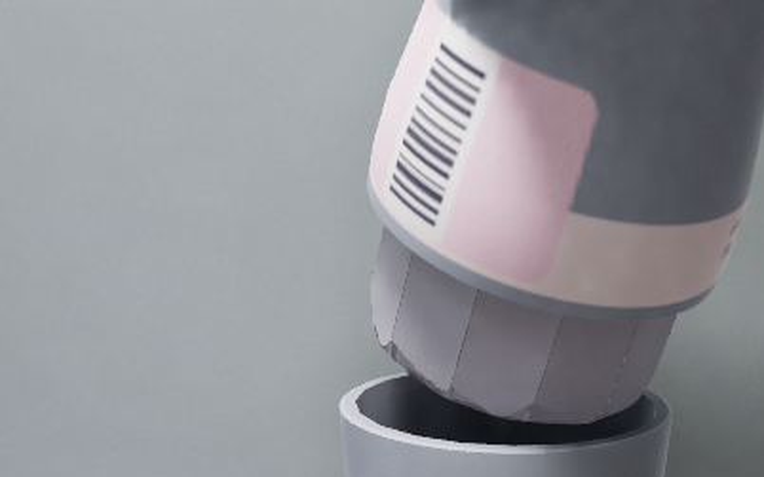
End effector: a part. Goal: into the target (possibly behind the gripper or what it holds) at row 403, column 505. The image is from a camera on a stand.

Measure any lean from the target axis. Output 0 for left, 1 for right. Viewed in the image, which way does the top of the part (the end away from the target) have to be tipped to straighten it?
0
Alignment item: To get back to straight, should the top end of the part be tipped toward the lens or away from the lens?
The top end should be tipped 20° away from the lens.
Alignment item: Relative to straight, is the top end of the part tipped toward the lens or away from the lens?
The top end is tipped 20° toward the lens.
